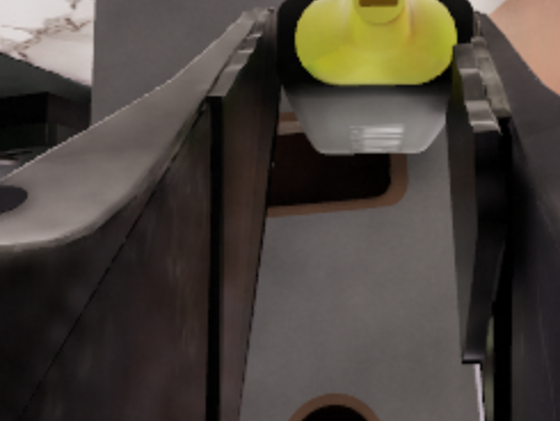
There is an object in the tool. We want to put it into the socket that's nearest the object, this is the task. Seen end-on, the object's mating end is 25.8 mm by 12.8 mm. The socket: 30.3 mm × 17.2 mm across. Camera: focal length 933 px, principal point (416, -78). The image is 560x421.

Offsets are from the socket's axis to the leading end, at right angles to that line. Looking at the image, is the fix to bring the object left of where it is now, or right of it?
The fix is to bring it left.
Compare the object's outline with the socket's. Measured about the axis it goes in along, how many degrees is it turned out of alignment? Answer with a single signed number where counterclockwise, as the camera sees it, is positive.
-4 degrees
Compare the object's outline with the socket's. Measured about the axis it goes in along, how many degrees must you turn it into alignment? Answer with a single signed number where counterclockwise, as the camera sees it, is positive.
+4 degrees
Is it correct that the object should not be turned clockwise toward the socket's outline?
Yes
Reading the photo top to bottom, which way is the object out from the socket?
Toward the top
